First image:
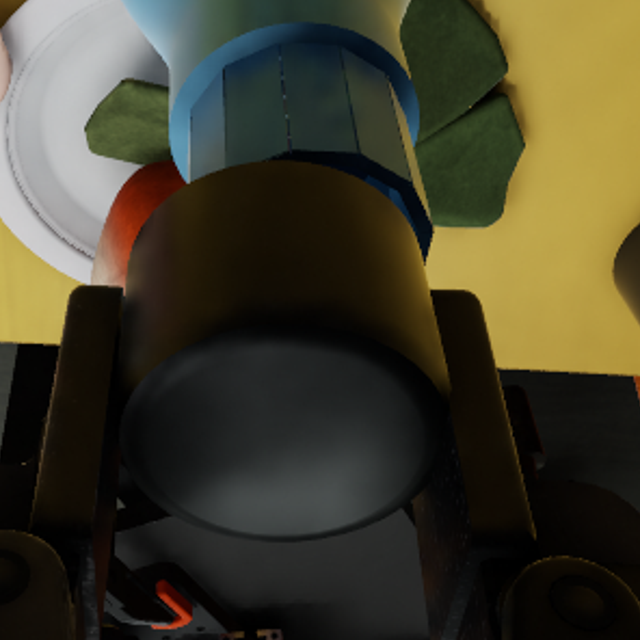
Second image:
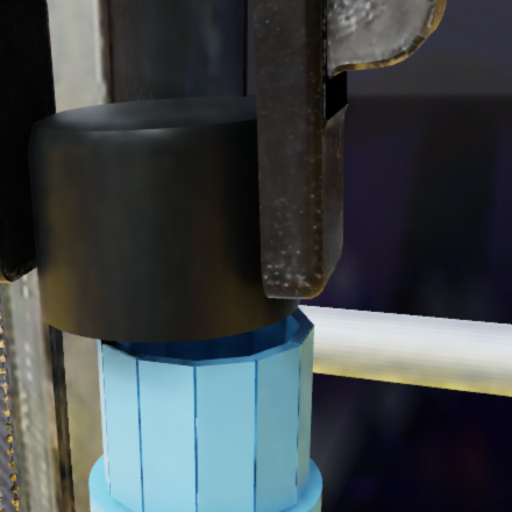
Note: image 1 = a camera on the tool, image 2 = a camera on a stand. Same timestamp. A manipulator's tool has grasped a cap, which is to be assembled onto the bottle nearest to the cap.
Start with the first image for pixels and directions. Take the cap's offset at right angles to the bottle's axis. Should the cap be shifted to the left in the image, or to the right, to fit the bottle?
It should be shifted to the right.
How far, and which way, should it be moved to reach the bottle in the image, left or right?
5 mm right
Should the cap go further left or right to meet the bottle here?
right
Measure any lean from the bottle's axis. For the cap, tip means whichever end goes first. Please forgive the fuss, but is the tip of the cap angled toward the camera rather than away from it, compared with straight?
No
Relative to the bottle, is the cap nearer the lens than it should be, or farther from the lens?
Farther
